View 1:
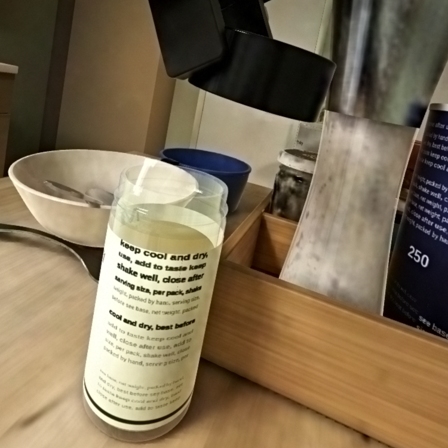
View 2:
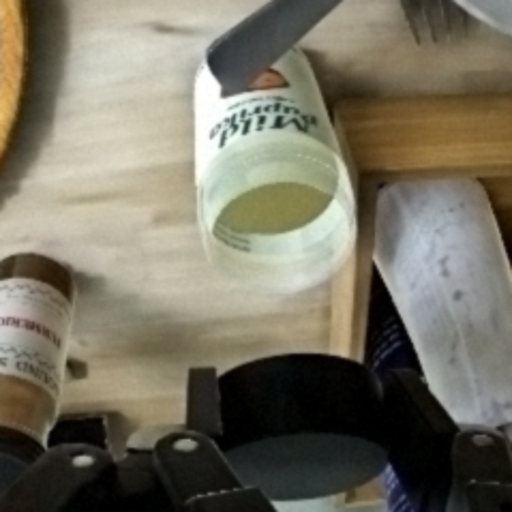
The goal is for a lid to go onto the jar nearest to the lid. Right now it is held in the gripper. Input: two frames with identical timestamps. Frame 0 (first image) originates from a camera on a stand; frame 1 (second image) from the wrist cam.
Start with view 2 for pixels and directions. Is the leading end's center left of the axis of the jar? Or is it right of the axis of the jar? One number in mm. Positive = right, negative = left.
-2.8
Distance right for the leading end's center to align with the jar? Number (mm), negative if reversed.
2.8
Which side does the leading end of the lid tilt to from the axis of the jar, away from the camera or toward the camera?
toward
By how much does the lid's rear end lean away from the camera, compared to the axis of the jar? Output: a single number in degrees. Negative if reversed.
7
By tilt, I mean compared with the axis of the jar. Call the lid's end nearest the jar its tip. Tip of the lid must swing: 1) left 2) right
1
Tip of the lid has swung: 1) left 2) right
2
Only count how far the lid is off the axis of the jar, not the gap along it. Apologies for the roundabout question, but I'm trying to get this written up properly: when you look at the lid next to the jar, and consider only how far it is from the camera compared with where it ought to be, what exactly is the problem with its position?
It's too far from the camera
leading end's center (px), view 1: [251, 100]
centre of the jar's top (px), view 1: [175, 178]
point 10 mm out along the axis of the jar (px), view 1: [180, 154]
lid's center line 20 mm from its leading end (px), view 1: [269, 47]
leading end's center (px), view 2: [292, 399]
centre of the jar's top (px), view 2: [281, 240]
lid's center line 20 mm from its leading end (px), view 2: [297, 468]
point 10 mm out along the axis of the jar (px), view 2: [284, 264]
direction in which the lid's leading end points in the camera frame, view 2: [0.02, -0.82, 0.57]
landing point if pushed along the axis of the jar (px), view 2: [280, 301]
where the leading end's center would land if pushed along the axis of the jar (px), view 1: [232, 196]
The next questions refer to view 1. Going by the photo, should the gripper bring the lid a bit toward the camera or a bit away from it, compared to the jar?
A bit away from the camera, 9.3 mm.
